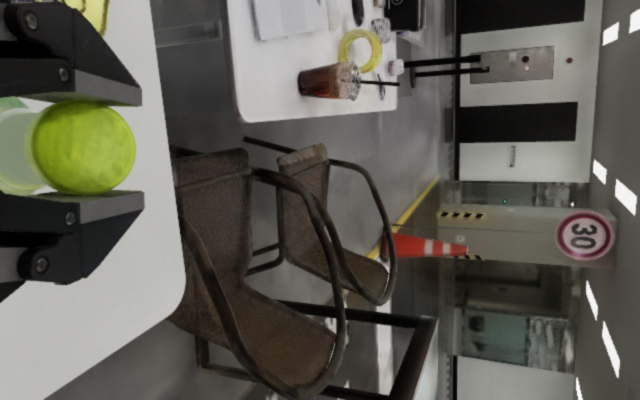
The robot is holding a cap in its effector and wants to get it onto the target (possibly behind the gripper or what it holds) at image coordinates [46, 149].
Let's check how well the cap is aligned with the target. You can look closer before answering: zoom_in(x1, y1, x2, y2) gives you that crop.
zoom_in(0, 50, 200, 250)
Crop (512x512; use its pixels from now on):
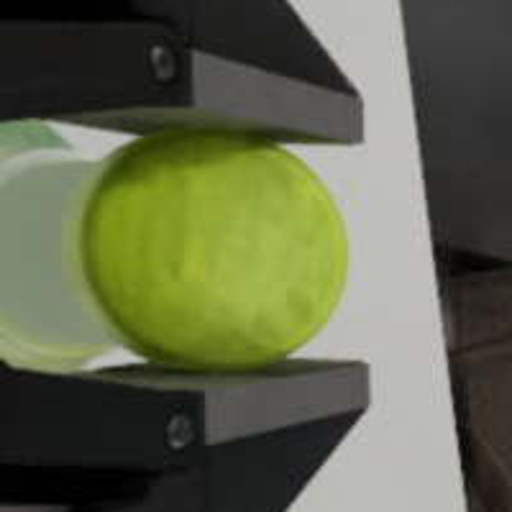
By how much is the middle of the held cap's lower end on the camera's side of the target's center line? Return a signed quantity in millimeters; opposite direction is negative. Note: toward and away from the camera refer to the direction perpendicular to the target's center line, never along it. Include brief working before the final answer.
Leading end at (202, 251), target at (119, 253)
Gap along the axis ≈ 22.0 mm
Pushed straight on, it lands at (87, 253)
Its miss has a component of 32.1 px closer to the camera
Scale that way ≈ 6.92 px/mm
Offset = 32.1 / 6.92 = 4.6 mm
Answer: 4.6
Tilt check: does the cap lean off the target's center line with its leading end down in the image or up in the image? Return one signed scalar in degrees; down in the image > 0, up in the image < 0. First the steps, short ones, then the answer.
Leading end at (202, 251)
10 mm back along its center line: (224, 250)
If it were straight, that would be at (259, 250)
The difference has a component of 0.7 px up in the image
At about 8.12 px/mm, that's 0.7 / 8.12 = 0.1 mm
Its rear end leans asin(0.1 / 10) = 1° that way, so its leading end points down in the image
Answer: 1
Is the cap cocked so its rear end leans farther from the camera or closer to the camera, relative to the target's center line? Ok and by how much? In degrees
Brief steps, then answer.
If it were straight, the cap would be seen about 39° from end-on
It's seen about 14° from end-on
Its rear end leans 39 - 14 = 25° closer to the camera, so its leading end points farther from the camera
Answer: 25 degrees closer
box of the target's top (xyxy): [24, 159, 199, 345]
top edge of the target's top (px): (110, 158)
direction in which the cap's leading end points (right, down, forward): [-0.67, -0.07, 0.74]
